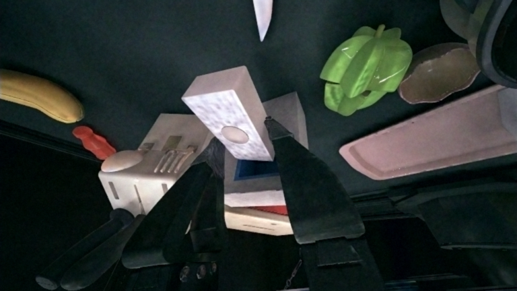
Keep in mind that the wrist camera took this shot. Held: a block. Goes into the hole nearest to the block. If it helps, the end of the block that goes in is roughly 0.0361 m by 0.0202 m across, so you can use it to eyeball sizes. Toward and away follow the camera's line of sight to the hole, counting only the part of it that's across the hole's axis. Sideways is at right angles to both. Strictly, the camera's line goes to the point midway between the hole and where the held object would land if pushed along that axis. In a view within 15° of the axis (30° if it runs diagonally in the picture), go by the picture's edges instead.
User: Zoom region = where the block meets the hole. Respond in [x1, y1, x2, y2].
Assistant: [170, 50, 330, 210]
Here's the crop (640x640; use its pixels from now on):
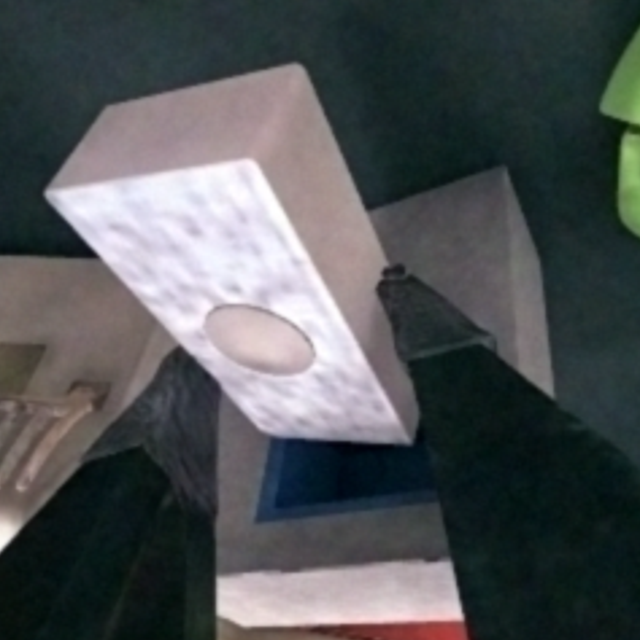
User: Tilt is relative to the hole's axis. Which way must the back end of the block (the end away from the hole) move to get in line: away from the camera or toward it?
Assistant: Away from the camera
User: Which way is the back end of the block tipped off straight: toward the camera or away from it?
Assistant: The back end is tipped toward the camera.
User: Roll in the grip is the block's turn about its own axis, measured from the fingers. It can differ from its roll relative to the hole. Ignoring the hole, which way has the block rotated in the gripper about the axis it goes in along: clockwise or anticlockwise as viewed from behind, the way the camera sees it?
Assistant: clockwise
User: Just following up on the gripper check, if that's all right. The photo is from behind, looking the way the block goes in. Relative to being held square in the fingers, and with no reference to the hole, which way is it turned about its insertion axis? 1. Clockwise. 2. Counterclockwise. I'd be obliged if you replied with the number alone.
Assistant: 1
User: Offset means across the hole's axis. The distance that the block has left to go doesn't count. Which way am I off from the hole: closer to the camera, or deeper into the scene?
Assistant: Deeper into the scene.
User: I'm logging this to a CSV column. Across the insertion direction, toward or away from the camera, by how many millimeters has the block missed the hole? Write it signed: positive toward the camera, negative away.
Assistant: -10
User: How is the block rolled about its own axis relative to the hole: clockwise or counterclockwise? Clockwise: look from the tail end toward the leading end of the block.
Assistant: clockwise
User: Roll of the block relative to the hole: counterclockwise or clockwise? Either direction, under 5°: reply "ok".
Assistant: clockwise
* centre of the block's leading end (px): [347, 402]
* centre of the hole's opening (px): [364, 443]
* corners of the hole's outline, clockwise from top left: [291, 409], [456, 375], [456, 485], [273, 509]
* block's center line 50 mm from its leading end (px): [241, 241]
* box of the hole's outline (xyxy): [273, 375, 456, 509]
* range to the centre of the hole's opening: 13.4 cm
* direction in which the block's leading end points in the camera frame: [0.34, 0.55, 0.76]
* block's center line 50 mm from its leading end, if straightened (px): [208, 247]
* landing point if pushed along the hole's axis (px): [352, 407]
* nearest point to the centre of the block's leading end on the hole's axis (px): [358, 437]
